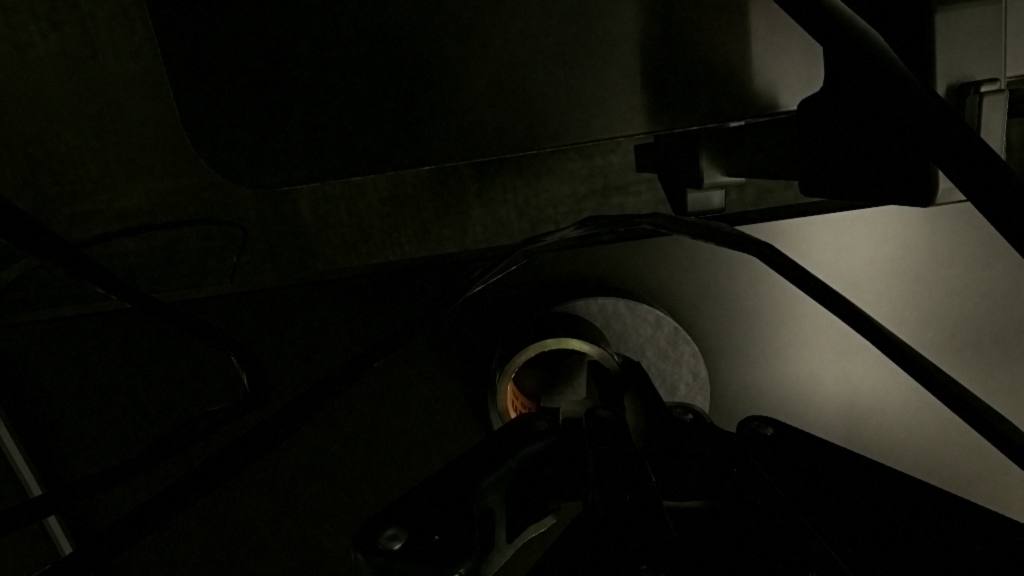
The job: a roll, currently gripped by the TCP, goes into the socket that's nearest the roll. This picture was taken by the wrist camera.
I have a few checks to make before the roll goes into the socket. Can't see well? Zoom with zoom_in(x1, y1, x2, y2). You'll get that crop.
zoom_in(390, 200, 730, 540)
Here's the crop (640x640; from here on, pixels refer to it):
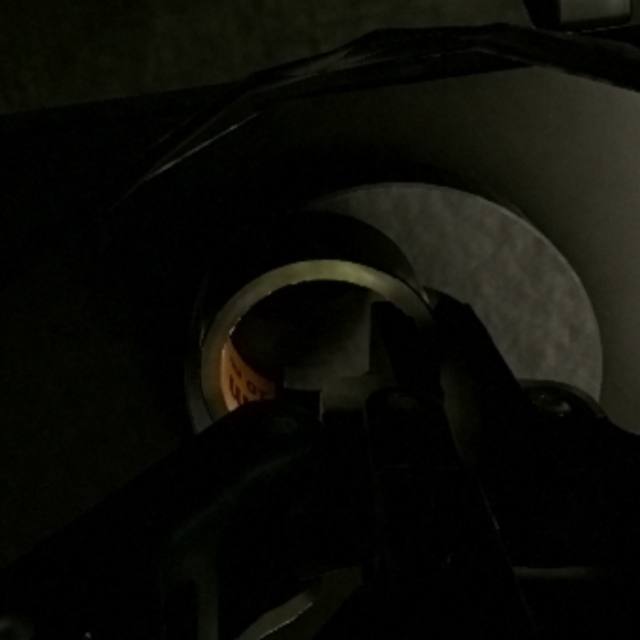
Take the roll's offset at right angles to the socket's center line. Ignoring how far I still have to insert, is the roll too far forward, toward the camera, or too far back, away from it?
It's too far forward.
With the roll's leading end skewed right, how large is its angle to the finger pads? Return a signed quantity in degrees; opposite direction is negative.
0.4
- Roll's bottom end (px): (311, 312)
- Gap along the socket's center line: 1.5 mm
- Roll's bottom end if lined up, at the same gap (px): (392, 386)
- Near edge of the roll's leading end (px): (287, 211)
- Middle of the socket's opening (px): (391, 382)
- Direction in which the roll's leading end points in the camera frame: [0.04, -0.28, 0.96]
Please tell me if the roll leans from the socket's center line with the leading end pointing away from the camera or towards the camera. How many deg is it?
1.3 deg towards
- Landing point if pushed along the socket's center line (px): (311, 309)
